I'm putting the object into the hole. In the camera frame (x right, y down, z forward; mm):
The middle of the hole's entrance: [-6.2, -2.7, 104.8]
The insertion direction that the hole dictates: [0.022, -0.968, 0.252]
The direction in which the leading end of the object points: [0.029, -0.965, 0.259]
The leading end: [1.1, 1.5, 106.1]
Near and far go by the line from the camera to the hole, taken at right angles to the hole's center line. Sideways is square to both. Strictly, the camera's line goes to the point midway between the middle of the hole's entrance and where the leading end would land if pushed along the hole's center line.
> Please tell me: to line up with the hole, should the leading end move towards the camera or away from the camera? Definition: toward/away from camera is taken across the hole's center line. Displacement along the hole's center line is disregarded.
Towards

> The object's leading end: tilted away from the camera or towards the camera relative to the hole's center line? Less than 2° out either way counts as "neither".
neither

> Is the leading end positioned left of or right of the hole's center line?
Right
